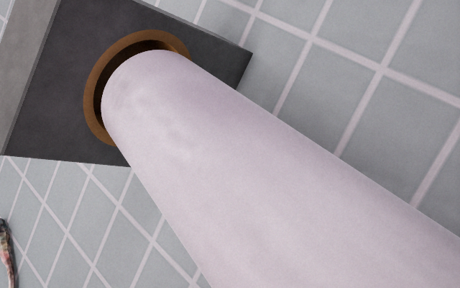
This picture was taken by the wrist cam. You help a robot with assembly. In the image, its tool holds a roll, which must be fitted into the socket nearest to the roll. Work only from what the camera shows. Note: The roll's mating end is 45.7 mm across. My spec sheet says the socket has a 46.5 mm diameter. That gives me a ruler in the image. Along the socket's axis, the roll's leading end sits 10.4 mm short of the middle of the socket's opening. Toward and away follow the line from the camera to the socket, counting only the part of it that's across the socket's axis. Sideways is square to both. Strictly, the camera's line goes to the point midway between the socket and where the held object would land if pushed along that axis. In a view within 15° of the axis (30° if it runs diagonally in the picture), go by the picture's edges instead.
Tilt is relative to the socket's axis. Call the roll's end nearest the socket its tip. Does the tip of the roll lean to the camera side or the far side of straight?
It leans to the far side, by 16°.

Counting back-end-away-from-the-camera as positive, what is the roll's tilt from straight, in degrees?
-16 degrees

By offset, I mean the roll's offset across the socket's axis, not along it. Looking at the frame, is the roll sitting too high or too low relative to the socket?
Too low

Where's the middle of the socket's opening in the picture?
[142, 91]

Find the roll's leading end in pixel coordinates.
[154, 102]

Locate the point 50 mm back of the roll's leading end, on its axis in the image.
[203, 150]

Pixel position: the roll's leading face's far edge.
[190, 130]

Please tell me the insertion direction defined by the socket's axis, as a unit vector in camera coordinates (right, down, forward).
[-0.65, -0.47, 0.60]

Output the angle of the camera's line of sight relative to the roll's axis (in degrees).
27 deg

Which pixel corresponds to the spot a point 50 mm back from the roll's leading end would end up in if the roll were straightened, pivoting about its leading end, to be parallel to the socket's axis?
[232, 161]

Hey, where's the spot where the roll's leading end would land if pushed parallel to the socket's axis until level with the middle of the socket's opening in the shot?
[141, 92]
